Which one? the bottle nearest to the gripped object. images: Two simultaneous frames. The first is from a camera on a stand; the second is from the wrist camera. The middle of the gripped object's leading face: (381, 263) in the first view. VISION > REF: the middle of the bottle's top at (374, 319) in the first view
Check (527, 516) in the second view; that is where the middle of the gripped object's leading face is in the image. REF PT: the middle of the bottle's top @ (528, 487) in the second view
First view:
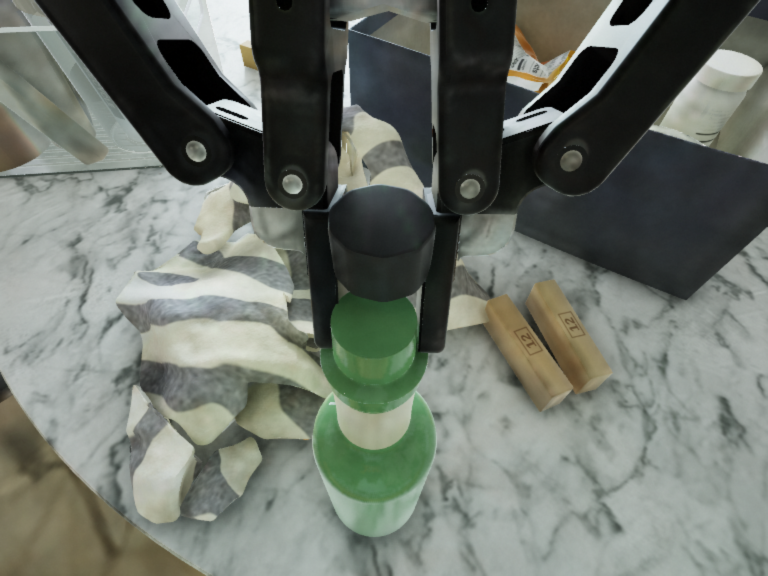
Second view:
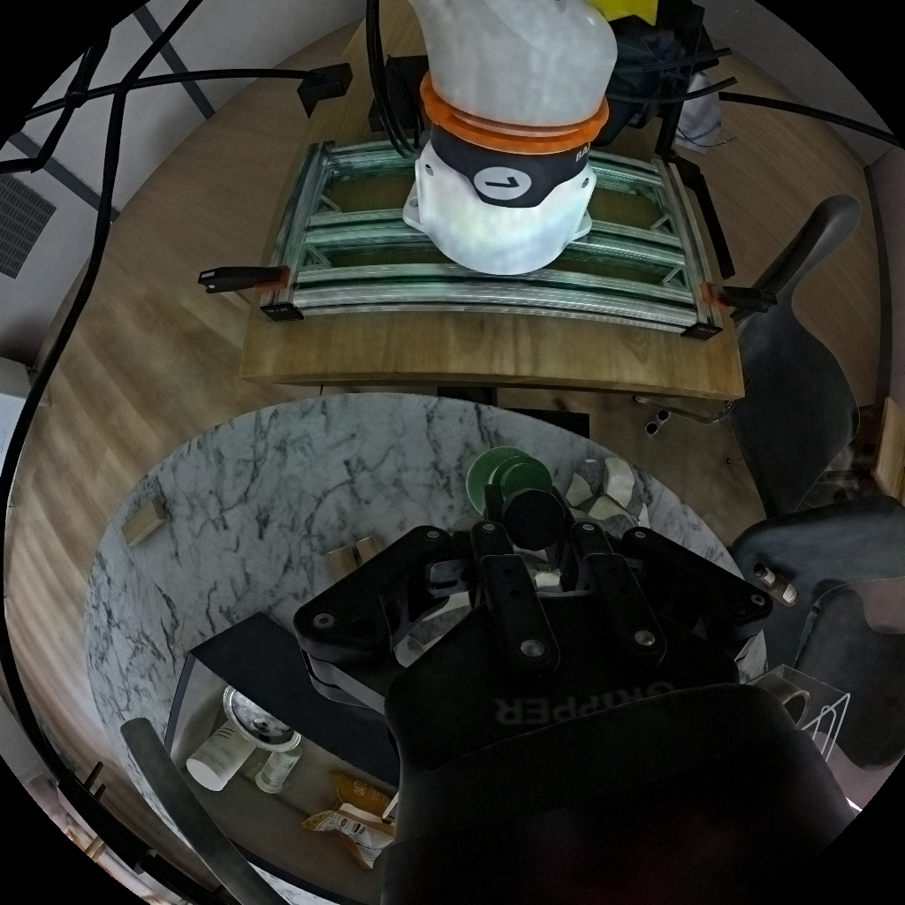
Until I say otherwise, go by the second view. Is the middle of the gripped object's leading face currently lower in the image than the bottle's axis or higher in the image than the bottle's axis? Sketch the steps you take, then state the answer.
Leading end at (527, 516), bottle at (528, 487)
Gap along the axis ≈ 6.3 mm
Pushed straight on, it lands at (525, 515)
Its miss has a component of 27.7 px down in the image
Scale that way ≈ 2.44 px/mm
Offset = 27.7 / 2.44 = 11.4 mm
So: Lower
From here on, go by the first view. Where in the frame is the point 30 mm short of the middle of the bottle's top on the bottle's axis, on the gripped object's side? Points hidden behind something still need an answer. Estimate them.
(374, 226)
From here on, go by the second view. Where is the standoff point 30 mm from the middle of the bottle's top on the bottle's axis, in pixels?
(544, 489)
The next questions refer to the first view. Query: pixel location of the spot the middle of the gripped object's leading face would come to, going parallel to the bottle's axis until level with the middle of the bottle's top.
(381, 280)
